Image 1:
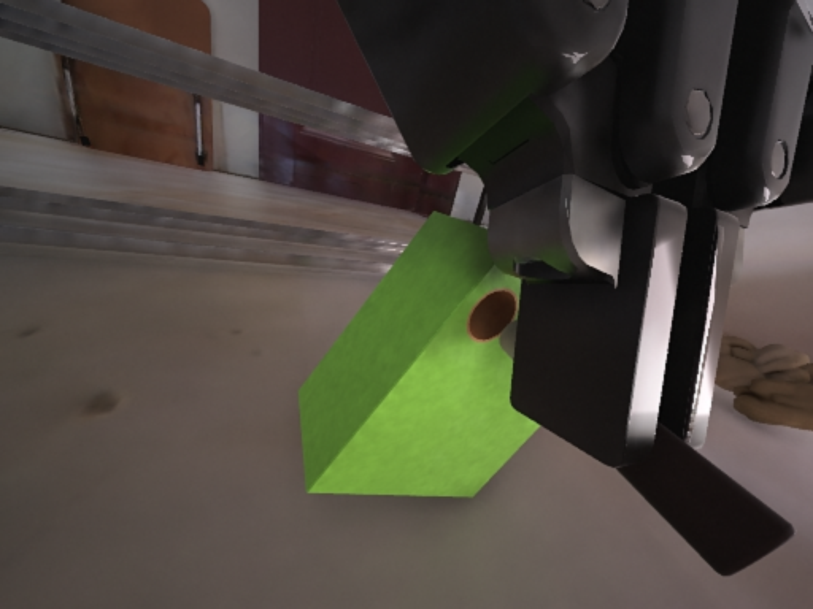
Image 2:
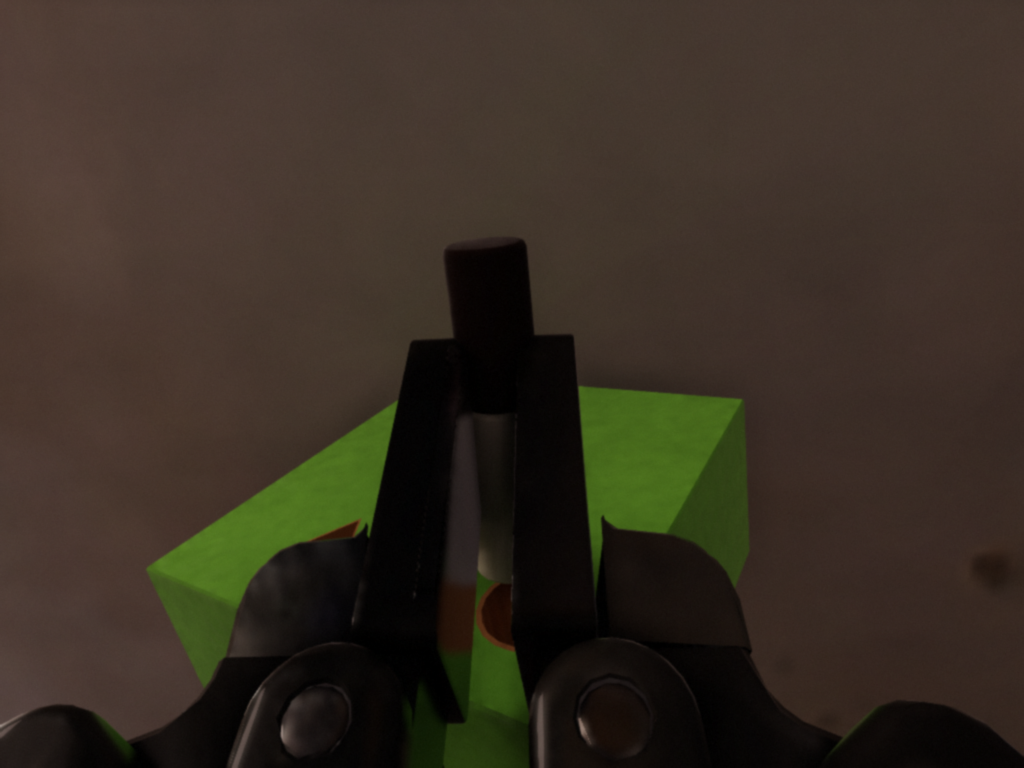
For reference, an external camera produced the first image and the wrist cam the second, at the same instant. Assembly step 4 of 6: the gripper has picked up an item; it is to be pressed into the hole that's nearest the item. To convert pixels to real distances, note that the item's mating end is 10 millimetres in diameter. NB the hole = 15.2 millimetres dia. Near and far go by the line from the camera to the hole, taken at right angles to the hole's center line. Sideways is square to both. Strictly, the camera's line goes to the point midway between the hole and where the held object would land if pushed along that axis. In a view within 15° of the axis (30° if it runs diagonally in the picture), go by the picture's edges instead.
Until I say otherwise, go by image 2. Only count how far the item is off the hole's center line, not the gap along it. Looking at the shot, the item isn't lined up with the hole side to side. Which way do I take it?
Right
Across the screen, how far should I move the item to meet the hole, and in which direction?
2.0 mm to the right
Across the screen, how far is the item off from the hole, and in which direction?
2.0 mm to the left
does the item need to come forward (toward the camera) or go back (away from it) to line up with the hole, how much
forward, 1.8 mm
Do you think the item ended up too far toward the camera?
No
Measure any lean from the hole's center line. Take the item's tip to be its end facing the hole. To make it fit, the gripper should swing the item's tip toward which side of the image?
Right
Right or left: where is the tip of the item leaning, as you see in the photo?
left
